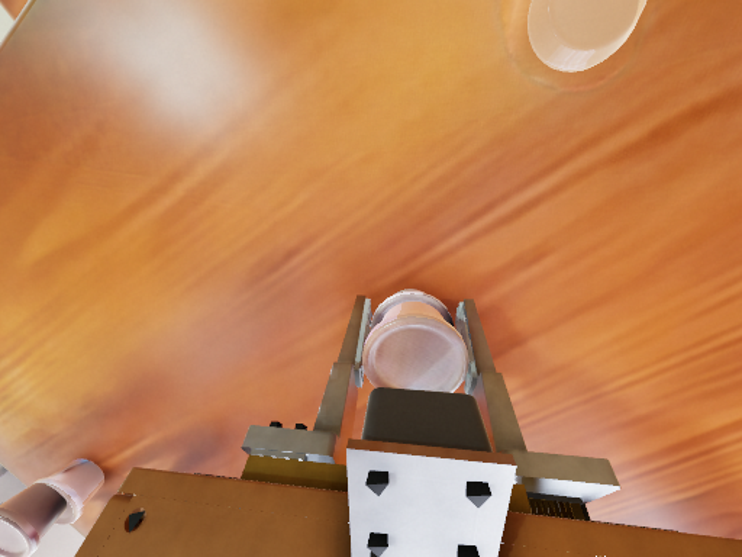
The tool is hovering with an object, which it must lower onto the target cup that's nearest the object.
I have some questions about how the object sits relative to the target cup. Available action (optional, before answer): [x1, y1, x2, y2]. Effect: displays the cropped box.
[340, 250, 540, 450]
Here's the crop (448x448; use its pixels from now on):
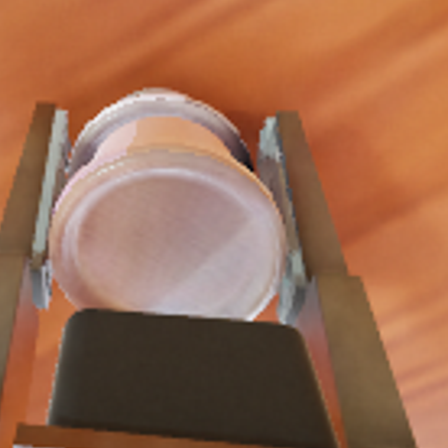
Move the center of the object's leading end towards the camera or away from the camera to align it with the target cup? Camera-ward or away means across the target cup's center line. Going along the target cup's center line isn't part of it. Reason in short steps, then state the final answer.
Leading end at (162, 178), target cup at (159, 189)
Gap along the axis ≈ 3.8 mm
Pushed straight on, it lands at (161, 170)
Its miss has a component of 19.0 px towards the camera
Scale that way ≈ 4.22 px/mm
Offset = 19.0 / 4.22 = 4.5 mm
Answer: away
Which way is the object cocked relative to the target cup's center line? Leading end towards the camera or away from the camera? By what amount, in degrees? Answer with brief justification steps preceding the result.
Leading end at (162, 178)
20 mm back along its center line: (164, 237)
If it were straight, that would be at (165, 228)
The difference has a component of 9.6 px away from the camera
At about 4.94 px/mm, that's 9.6 / 4.94 = 1.9 mm
Its tail end leans asin(1.9 / 20) = 5° that way, so its leading end points towards the camera
Answer: 5 degrees towards
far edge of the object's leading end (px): (166, 238)
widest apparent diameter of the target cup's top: 191 px
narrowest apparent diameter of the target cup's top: 171 px
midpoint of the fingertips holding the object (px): (162, 134)
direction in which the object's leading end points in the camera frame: [0.12, -0.37, 0.92]
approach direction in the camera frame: [0.11, -0.28, 0.96]
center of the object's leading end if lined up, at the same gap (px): (160, 197)
